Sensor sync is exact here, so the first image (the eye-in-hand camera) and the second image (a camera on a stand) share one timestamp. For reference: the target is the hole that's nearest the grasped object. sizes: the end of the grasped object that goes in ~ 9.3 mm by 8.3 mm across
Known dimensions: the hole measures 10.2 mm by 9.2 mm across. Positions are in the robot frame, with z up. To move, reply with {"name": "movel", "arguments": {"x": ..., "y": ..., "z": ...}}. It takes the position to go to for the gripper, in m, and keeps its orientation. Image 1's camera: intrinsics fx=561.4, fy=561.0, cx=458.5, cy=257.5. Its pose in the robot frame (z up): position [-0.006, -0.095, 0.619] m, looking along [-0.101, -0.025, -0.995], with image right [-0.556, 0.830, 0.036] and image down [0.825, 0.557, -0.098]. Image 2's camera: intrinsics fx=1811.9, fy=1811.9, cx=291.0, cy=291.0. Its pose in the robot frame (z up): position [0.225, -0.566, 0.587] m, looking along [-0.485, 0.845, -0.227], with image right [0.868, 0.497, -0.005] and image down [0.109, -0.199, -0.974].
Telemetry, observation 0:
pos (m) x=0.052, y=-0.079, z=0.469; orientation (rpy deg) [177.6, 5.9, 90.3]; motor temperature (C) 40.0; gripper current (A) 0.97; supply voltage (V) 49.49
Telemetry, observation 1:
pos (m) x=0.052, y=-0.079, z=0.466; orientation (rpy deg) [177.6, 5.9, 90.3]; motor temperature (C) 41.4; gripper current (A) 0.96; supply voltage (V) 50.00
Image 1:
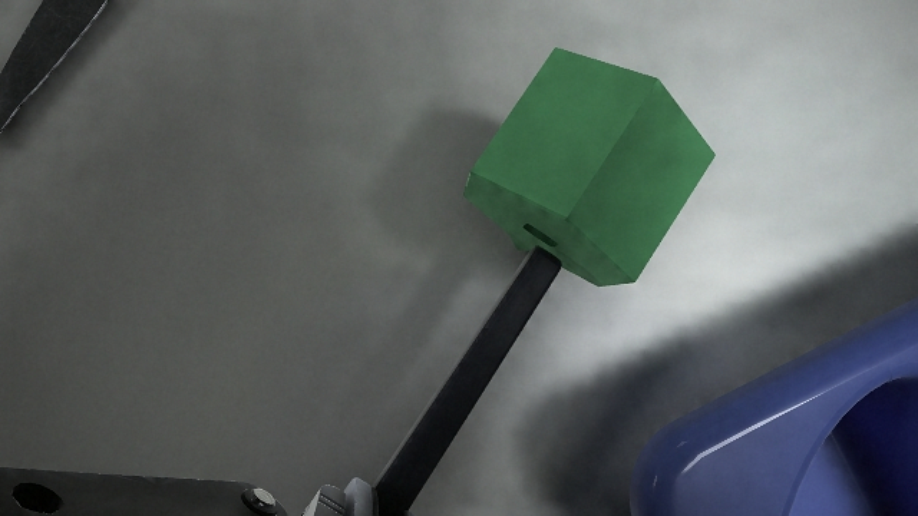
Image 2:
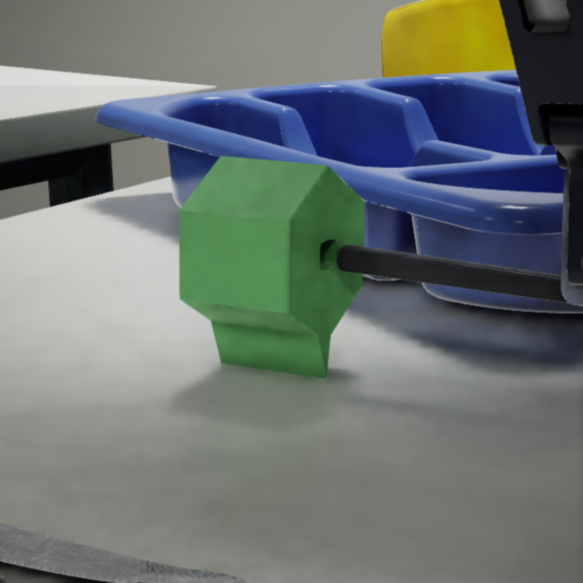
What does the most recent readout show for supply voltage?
50.00 V
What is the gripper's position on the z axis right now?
0.466 m
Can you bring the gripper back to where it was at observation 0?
{"name": "movel", "arguments": {"x": 0.052, "y": -0.079, "z": 0.469}}
